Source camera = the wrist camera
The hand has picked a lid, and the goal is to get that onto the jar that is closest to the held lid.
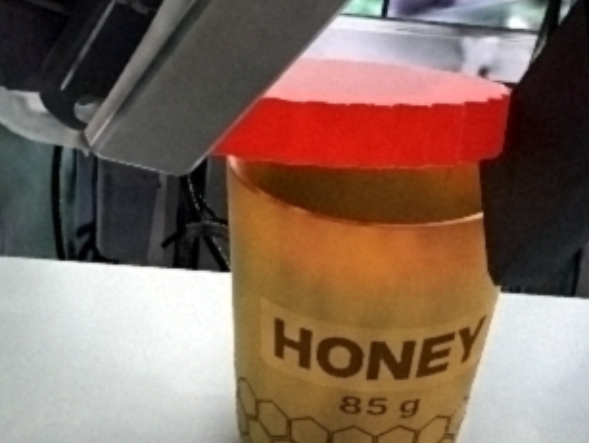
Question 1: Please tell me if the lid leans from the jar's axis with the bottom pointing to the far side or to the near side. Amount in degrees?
15 degrees to the near side
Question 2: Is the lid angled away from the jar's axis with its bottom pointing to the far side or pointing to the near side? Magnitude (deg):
15 degrees to the near side
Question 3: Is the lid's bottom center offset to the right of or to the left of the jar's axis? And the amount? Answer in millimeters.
9.0 mm left
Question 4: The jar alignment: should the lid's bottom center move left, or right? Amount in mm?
9.0 mm right
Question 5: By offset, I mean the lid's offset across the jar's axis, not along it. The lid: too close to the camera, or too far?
Too close
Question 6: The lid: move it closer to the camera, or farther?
Farther
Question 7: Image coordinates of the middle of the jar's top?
[375, 156]
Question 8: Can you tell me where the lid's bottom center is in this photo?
[314, 133]
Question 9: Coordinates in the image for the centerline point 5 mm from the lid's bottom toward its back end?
[317, 96]
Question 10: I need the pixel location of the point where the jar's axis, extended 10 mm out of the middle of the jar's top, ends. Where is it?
[383, 95]
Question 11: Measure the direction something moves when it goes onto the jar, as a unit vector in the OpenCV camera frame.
[0.02, 0.86, 0.52]
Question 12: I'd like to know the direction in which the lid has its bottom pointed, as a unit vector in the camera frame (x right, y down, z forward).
[-0.03, 0.96, 0.28]
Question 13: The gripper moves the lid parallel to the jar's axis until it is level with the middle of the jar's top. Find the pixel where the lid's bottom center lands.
[307, 203]
